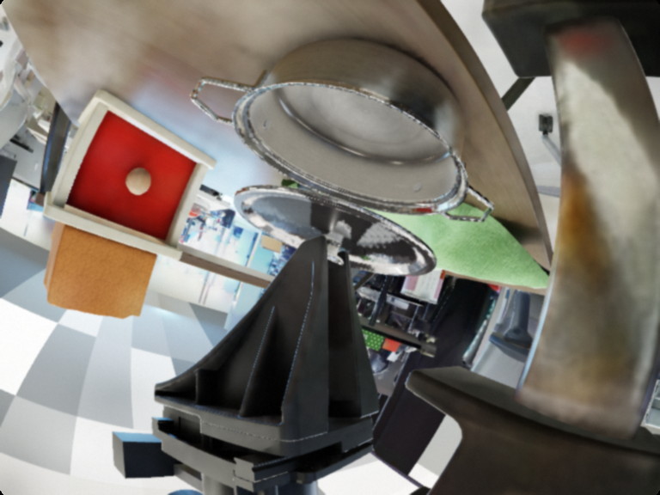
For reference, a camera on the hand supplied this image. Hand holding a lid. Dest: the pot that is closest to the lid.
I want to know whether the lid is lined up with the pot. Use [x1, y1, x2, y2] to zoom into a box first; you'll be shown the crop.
[150, 0, 550, 400]
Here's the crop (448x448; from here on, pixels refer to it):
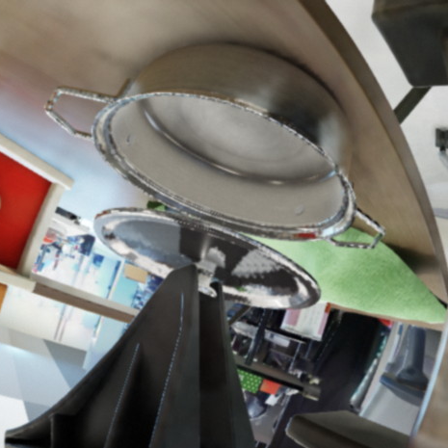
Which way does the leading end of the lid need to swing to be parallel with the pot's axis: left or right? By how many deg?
1 degree right
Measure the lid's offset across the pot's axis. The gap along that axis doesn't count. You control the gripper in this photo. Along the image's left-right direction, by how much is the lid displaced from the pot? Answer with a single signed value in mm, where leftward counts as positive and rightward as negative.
-5.4 mm
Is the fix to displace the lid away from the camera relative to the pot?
No
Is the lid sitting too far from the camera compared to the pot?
Yes
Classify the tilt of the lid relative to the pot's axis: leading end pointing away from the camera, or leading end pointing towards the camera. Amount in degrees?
6 degrees away
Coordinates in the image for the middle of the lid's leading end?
(204, 265)
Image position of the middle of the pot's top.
(218, 186)
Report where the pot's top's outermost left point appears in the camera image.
(95, 148)
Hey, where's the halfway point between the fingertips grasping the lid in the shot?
(197, 277)
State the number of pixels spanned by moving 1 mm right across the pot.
2.8
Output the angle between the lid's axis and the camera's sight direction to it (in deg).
75
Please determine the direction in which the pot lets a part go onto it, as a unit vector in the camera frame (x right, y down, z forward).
[0.33, -0.94, 0.11]
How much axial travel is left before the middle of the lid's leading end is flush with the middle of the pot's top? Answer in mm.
25.4 mm
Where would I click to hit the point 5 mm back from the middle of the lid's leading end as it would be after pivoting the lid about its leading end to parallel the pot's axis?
(200, 276)
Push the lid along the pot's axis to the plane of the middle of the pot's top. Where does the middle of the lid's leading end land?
(223, 211)
